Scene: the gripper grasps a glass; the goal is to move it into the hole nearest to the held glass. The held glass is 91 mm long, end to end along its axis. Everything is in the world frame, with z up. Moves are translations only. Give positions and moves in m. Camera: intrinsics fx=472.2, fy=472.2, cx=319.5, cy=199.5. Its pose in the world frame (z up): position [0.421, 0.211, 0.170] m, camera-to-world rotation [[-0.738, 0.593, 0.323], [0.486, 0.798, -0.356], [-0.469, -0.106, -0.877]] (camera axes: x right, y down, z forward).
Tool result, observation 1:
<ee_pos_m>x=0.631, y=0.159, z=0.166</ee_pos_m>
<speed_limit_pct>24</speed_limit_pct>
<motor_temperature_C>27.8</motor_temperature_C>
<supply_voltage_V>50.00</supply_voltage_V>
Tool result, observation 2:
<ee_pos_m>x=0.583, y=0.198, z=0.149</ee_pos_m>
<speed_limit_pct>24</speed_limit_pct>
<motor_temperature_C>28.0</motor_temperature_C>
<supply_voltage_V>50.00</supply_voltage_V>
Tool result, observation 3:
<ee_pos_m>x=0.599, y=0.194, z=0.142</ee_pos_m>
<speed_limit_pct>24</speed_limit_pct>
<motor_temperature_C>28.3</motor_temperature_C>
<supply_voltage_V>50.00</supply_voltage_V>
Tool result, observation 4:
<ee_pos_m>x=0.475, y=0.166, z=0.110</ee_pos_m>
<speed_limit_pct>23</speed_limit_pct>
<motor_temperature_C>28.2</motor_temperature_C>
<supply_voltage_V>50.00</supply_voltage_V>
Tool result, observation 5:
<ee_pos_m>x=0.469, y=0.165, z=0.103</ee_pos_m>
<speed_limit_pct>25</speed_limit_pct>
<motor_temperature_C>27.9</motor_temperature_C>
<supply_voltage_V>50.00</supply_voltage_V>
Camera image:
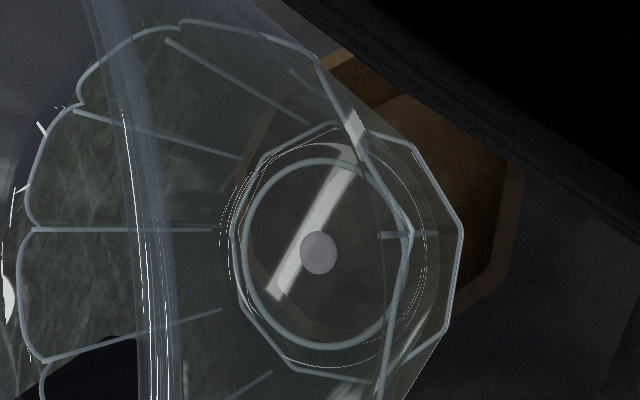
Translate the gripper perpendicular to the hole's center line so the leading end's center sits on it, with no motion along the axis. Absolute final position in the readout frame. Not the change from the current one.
x=0.457, y=0.154, z=0.103
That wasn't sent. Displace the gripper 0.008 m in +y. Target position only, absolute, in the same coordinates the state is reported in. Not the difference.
x=0.469, y=0.173, z=0.103
